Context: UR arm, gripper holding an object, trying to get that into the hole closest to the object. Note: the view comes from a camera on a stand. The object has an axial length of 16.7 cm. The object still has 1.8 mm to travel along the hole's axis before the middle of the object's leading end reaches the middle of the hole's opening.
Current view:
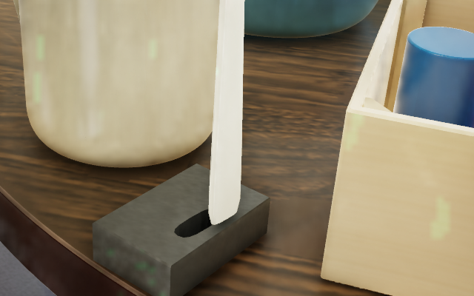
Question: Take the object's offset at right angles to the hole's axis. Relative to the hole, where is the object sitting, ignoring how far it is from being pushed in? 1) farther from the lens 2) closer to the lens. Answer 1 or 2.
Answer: 1

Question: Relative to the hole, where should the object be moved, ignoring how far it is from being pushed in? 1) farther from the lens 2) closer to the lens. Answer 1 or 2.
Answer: 2

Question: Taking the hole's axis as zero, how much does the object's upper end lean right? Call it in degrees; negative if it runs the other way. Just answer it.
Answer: -2

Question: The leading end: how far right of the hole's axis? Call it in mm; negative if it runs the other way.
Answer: 7.8

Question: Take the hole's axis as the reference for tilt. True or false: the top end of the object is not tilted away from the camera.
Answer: False

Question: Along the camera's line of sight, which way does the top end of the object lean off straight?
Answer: Away from the camera

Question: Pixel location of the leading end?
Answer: (224, 217)

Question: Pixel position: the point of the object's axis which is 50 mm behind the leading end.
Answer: (229, 67)

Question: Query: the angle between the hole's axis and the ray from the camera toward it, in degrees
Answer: 55°

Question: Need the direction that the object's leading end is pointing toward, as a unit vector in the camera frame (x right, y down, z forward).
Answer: [-0.04, 0.91, 0.41]

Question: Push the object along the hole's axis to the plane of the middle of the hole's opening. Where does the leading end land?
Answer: (223, 221)
